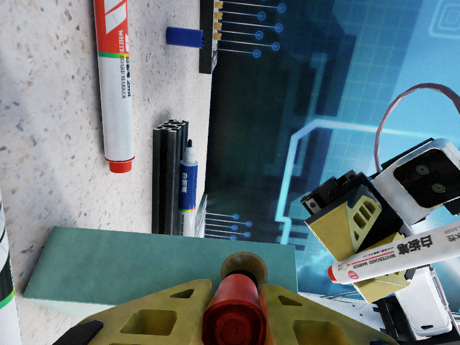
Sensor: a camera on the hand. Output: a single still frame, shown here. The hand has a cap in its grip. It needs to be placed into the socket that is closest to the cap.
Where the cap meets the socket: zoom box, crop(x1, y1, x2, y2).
crop(130, 115, 360, 345)
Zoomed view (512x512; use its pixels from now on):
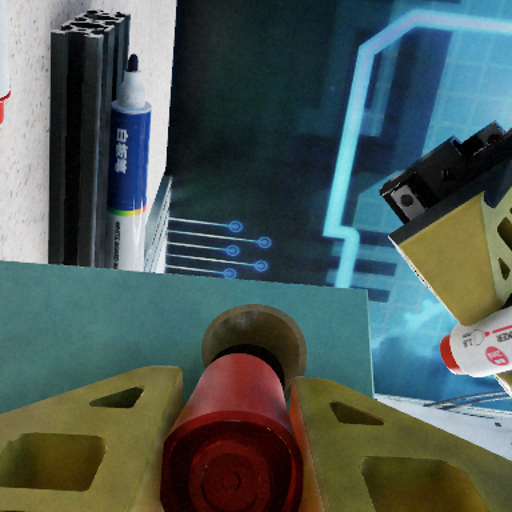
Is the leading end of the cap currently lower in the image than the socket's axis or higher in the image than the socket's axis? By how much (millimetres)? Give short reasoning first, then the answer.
Leading end at (239, 398), socket at (254, 354)
Gap along the axis ≈ 5.1 mm
Pushed straight in, it lands at (237, 404)
Its miss has a component of 50.5 px down in the image
Scale that way ≈ 5.67 px/mm
Offset = 50.5 / 5.67 = 8.9 mm
Final answer: lower, 8.9 mm
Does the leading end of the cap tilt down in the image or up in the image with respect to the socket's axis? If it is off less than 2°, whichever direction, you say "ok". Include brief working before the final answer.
Leading end at (239, 398)
30 mm back along its center line: (232, 462)
If it were straight, that would be at (253, 350)
The difference has a component of 107.0 px down in the image
At about 8.12 px/mm, that's 107.0 / 8.12 = 13.2 mm
Its rear end leans asin(13.2 / 30) = 26° that way, so its leading end points up in the image
Final answer: up
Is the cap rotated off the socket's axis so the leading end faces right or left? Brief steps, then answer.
Leading end at (239, 398)
30 mm back along its center line: (232, 462)
If it were straight, that would be at (253, 350)
The difference has a component of 20.9 px left
At about 7.58 px/mm, that's 20.9 / 7.58 = 2.8 mm
Its rear end leans asin(2.8 / 30) = 5° that way, so its leading end points right
Final answer: right
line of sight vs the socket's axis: 16°
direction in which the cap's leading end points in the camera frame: [0.05, 0.15, 0.99]
